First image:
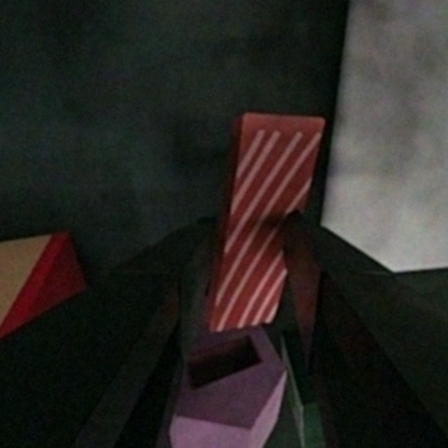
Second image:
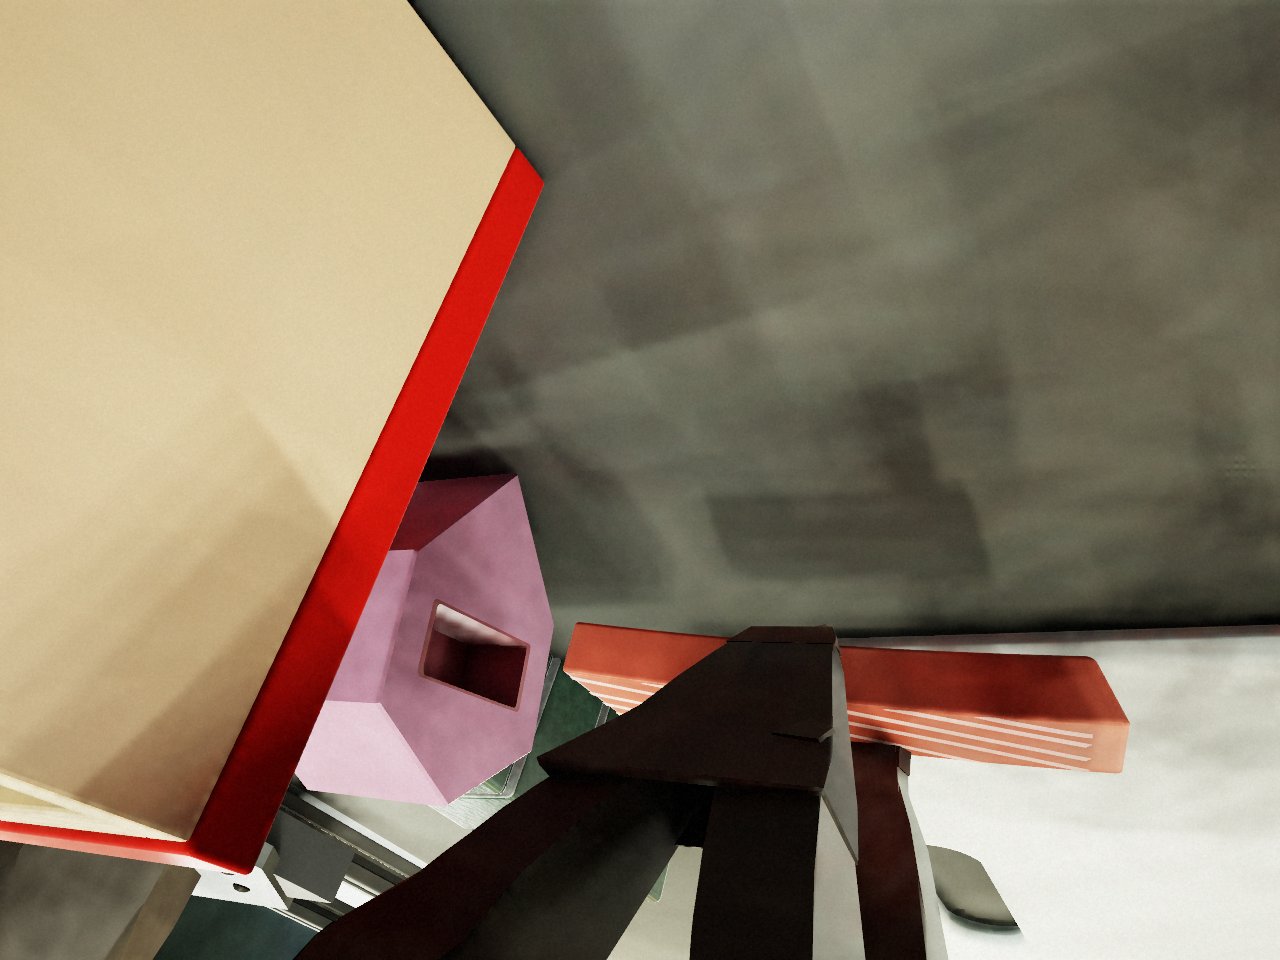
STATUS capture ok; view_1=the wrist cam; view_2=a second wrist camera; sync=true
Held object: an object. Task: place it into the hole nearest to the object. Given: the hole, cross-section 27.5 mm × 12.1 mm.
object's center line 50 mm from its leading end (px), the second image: (897, 700)
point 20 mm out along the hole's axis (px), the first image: (226, 324)
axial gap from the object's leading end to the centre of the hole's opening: 22 mm
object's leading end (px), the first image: (238, 317)
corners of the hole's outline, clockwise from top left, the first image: (185, 357), (248, 336), (260, 362), (194, 388)

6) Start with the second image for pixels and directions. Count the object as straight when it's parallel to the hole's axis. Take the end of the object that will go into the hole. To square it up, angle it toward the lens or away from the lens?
Away from the lens

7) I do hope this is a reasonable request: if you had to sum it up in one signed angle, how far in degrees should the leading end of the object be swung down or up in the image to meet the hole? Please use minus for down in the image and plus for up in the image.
-3°

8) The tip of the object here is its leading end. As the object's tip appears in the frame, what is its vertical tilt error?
Tip tilted up
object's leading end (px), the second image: (597, 671)
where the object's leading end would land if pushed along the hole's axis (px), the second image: (493, 667)
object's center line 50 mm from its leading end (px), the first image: (261, 204)
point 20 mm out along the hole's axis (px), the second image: (573, 661)

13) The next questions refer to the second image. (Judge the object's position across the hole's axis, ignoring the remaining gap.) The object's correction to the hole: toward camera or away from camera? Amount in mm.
Toward camera, 4 mm.

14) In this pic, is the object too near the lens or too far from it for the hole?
Too far
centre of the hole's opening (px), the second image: (479, 658)
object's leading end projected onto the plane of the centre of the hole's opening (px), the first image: (234, 357)

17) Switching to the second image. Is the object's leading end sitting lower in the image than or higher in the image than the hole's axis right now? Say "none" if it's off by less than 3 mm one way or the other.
none

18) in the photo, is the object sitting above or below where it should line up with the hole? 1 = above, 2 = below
2

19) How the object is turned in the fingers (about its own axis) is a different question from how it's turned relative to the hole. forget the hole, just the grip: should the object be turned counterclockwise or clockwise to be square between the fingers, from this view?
clockwise

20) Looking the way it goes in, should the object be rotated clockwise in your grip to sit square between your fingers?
Yes
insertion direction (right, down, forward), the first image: [-0.07, 0.92, 0.38]

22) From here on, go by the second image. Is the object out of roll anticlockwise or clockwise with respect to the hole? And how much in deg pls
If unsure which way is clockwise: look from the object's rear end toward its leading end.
clockwise, 6 degrees

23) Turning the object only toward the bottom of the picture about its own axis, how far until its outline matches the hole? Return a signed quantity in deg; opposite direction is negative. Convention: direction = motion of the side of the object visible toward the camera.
+6
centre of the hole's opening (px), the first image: (223, 359)
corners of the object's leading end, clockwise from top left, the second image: (572, 620), (630, 671), (620, 717), (559, 671)

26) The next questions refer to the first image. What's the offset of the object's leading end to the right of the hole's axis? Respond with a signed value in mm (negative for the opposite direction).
+4

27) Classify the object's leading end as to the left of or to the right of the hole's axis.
right

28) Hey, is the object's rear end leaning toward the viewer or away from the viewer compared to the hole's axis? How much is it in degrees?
toward, 1 degree
